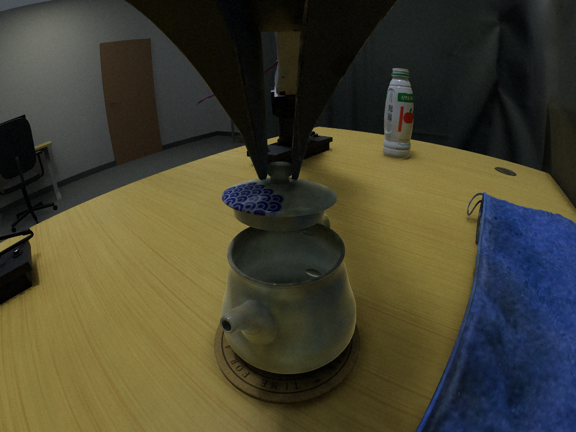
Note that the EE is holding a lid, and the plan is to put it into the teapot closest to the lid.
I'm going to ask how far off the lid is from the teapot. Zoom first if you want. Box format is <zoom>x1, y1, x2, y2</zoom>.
<zoom>160, 150, 380, 370</zoom>
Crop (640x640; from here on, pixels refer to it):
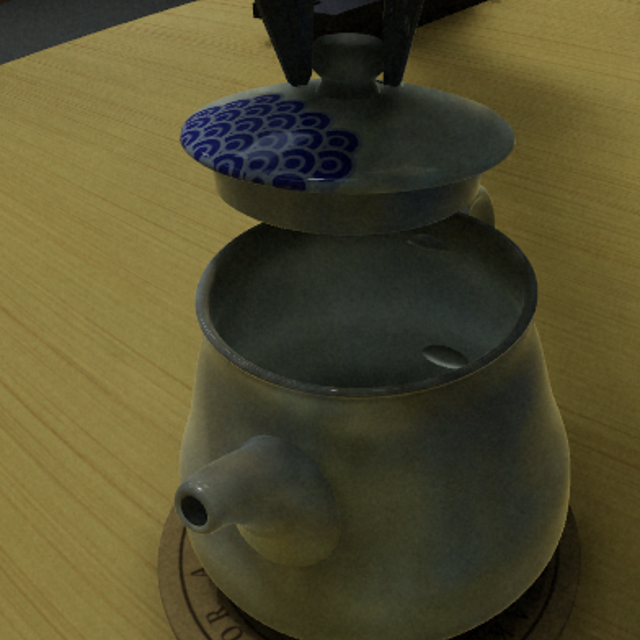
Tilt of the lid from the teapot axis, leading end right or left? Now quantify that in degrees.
3 degrees left
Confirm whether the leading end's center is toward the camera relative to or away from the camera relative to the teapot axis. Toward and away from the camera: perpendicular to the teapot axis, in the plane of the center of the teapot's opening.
Away
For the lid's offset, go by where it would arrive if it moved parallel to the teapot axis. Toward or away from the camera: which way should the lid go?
Toward the camera
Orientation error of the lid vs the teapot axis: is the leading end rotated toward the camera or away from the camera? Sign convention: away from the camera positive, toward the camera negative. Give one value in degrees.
-5
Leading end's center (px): (347,181)
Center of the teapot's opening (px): (365,278)
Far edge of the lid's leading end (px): (345,139)
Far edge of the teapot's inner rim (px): (360,202)
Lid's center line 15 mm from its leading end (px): (347,106)
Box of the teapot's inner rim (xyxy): [206, 203, 525, 385]
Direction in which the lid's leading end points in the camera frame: [-0.02, 0.93, 0.38]
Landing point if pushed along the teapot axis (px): (349,228)
